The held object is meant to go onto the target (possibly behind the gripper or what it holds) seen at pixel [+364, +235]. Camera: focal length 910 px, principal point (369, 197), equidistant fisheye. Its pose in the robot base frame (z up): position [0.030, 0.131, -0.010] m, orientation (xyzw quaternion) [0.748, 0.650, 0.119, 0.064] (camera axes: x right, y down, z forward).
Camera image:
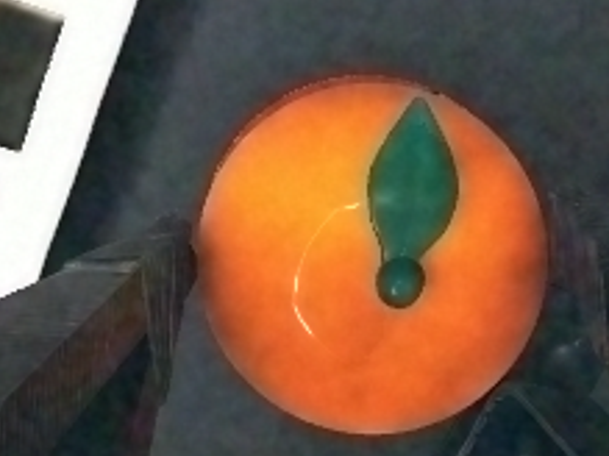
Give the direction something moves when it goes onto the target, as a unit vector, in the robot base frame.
[0.00, 0.00, -1.00]
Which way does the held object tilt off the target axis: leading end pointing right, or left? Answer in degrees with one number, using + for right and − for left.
-3
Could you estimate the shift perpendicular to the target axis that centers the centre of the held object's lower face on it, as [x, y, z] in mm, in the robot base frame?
[0.4, 0.0, 0.0]
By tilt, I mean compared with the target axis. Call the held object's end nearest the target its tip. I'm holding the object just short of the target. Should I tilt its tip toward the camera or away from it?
Toward the camera.
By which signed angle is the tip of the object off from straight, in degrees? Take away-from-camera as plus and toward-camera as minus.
+8°
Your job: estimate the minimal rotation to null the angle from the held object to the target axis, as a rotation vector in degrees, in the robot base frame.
[2, 9, 0]
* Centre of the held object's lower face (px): (371, 257)
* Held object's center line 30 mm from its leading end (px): (393, 293)
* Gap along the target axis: 14.4 mm
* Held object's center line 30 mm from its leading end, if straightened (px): (392, 324)
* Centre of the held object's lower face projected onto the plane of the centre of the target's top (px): (364, 233)
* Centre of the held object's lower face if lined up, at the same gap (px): (371, 260)
